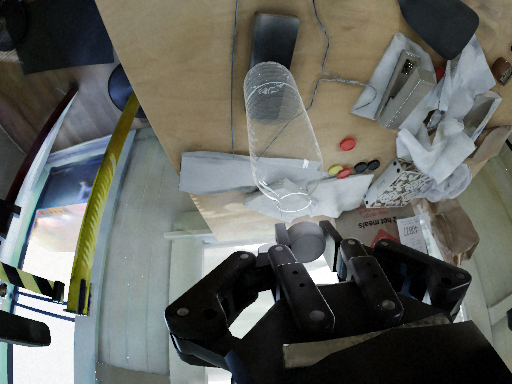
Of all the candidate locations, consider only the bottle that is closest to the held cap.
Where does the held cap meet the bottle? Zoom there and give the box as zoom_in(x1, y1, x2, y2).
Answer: zoom_in(250, 170, 390, 310)
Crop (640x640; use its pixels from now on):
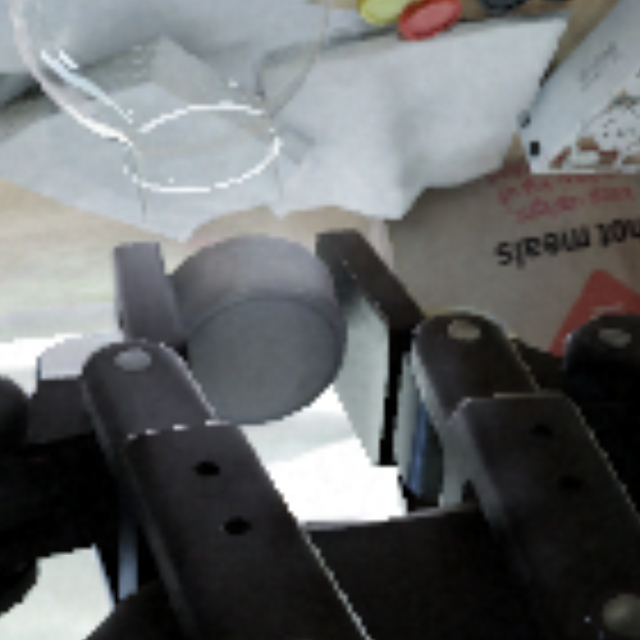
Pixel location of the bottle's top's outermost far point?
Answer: (211, 193)
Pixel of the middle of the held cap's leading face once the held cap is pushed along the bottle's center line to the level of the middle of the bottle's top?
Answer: (210, 133)
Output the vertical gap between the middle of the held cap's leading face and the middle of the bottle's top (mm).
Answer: 31.7 mm
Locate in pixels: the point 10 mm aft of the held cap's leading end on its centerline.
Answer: (255, 353)
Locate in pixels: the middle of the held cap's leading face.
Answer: (243, 311)
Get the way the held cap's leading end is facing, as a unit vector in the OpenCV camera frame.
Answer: [-0.01, -0.45, 0.89]
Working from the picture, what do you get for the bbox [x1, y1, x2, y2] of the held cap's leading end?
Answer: [151, 234, 334, 381]
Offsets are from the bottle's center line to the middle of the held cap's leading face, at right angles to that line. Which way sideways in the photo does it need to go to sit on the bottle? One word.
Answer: left
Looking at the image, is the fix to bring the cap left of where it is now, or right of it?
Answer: The fix is to bring it left.
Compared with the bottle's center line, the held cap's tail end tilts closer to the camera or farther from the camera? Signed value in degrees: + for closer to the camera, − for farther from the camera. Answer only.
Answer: +30
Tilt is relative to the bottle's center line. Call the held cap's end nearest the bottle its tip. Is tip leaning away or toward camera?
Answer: away
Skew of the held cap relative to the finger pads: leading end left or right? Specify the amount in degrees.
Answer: 0°
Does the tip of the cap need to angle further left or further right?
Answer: Further right
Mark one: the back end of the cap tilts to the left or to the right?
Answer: right
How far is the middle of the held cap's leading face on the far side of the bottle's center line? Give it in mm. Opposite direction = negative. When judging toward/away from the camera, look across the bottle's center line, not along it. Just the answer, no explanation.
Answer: -7.1
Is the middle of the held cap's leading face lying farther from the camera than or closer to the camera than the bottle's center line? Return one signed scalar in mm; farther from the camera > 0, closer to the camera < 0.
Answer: -7.1
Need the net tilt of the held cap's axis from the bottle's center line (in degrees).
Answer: 30°
